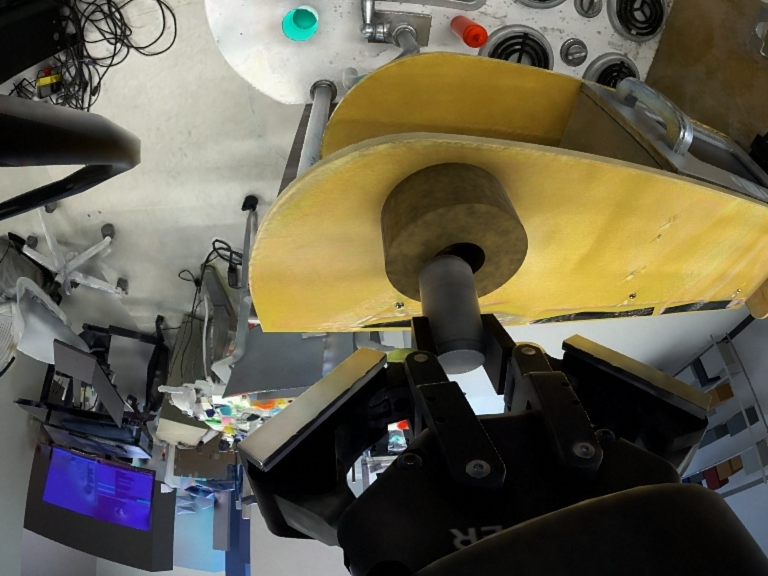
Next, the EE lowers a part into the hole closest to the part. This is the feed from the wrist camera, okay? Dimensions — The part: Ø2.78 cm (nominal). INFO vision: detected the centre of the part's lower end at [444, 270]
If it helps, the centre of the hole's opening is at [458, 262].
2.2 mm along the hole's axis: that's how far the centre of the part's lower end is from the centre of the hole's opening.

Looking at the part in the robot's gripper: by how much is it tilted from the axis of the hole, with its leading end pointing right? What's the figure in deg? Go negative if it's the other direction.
+2.9
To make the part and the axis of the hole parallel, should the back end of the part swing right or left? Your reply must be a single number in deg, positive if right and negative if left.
+2.9
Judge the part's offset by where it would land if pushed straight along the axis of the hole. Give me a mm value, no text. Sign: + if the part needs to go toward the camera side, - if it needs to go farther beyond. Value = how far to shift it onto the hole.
1
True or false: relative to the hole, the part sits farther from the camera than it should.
True
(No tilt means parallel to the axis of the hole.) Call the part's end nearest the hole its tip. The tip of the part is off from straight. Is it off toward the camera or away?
away
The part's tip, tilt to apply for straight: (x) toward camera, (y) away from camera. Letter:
x
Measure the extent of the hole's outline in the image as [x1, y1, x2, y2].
[431, 242, 485, 279]
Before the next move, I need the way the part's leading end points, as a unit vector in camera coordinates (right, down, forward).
[-0.02, -0.77, 0.64]
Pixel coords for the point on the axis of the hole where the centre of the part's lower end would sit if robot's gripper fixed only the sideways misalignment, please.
[459, 265]
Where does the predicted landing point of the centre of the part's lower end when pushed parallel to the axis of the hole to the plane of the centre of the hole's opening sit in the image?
[443, 267]
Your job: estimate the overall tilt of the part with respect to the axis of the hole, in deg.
3.5 degrees
